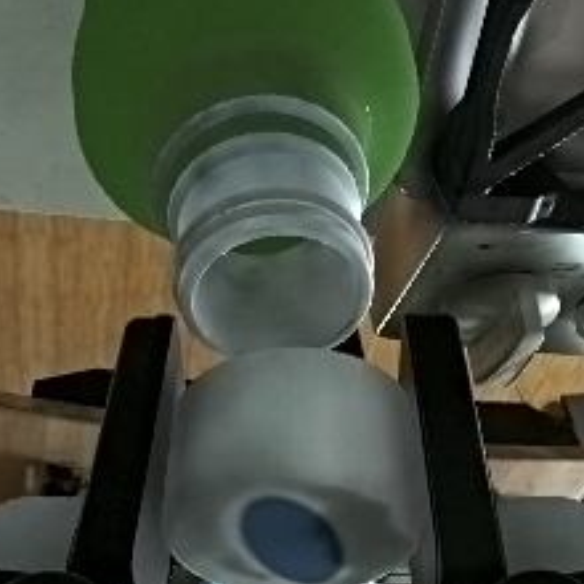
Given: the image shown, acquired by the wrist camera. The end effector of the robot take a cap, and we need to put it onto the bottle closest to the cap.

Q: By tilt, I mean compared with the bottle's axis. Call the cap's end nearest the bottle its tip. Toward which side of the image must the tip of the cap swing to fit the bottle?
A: Left

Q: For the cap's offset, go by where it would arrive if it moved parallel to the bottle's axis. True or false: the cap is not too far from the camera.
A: False
